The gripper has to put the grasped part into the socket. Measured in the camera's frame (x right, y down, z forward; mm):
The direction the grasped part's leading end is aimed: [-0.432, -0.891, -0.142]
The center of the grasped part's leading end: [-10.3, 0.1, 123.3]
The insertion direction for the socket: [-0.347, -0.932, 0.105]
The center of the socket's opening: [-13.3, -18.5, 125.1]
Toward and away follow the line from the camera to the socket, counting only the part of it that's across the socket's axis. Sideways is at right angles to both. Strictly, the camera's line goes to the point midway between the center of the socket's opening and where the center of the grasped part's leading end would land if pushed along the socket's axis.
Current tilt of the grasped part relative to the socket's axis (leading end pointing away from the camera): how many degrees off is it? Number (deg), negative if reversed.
-14
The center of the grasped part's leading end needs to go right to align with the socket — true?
Yes
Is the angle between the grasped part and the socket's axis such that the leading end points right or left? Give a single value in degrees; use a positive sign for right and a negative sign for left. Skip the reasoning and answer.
-6
